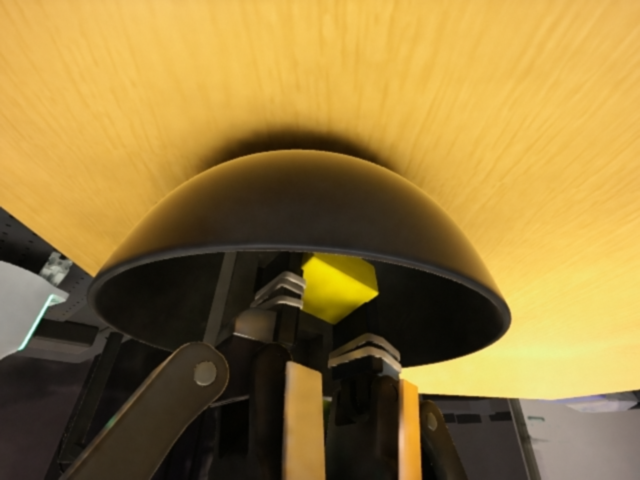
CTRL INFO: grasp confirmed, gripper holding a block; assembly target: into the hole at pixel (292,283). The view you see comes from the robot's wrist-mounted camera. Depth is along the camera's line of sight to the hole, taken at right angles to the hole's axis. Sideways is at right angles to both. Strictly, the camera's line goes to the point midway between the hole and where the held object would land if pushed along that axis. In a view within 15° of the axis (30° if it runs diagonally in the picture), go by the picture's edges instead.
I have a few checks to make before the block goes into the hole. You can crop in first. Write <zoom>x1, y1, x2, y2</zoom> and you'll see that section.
<zoom>190, 210, 350, 370</zoom>
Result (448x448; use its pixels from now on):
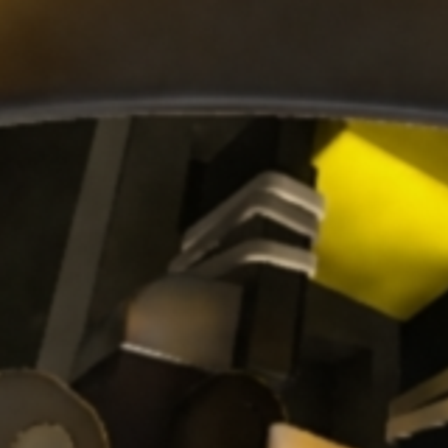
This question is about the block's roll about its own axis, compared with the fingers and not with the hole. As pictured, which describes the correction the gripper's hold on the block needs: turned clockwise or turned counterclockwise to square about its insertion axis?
It needs to be turned counterclockwise.
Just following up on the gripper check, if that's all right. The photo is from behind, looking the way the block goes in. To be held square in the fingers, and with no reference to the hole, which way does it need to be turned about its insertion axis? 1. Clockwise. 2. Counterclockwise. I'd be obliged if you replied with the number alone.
2
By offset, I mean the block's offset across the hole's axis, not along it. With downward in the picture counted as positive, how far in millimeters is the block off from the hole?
+9 mm
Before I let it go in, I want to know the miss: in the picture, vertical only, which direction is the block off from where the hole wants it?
Down
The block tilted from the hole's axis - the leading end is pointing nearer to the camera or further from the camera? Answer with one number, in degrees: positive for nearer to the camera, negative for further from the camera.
14.7
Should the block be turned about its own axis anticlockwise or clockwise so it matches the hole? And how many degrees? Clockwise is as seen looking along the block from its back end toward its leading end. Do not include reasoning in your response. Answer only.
Anticlockwise, 7.4°
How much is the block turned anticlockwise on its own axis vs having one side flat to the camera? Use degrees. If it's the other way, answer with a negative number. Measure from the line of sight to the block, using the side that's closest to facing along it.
35.7
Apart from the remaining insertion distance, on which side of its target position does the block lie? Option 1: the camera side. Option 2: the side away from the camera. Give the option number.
1
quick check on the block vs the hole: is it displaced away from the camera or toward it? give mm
toward the camera, 8 mm
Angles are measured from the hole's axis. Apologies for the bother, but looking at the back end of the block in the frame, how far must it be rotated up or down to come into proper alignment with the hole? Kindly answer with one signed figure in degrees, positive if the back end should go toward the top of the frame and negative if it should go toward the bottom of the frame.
-5.0°
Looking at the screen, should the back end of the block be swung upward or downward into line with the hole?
downward
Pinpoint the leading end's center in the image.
[323, 244]
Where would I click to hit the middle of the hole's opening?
[287, 205]
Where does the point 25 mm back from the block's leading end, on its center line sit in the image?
[429, 157]
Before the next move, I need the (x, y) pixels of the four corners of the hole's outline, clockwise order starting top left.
[195, 122], [380, 181], [376, 284], [175, 233]
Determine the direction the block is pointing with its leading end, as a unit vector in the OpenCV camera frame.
[-0.61, 0.59, 0.53]
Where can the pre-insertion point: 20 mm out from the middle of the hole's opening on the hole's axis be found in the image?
[344, 162]
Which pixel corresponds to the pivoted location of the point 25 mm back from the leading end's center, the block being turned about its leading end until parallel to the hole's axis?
[414, 188]
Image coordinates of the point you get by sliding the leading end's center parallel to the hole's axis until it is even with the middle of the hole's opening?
[281, 271]
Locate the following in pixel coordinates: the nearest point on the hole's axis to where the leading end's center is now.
[328, 174]
